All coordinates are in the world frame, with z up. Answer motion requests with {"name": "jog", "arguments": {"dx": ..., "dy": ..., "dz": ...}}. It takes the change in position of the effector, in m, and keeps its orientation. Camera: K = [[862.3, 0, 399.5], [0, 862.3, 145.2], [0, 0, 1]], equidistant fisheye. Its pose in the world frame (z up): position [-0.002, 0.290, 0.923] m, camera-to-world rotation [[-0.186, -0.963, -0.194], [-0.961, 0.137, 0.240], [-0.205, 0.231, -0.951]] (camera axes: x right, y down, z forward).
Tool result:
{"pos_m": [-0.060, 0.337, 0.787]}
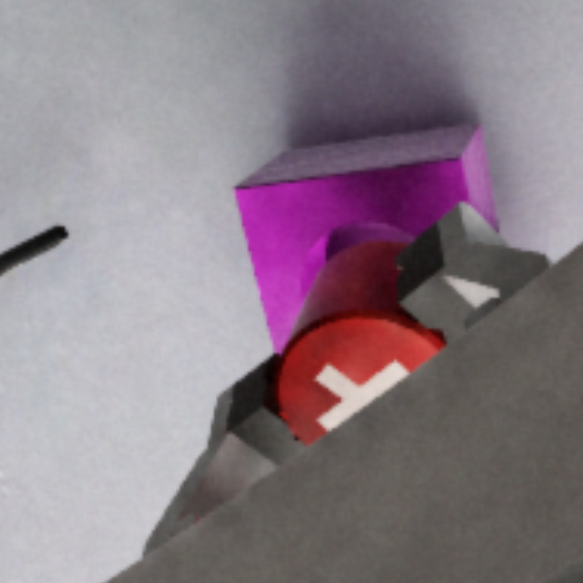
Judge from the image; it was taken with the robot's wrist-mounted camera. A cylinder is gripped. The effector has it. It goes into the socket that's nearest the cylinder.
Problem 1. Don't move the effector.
{"name": "jog", "arguments": {"dx": 0.000, "dy": 0.000, "dz": 0.000}}
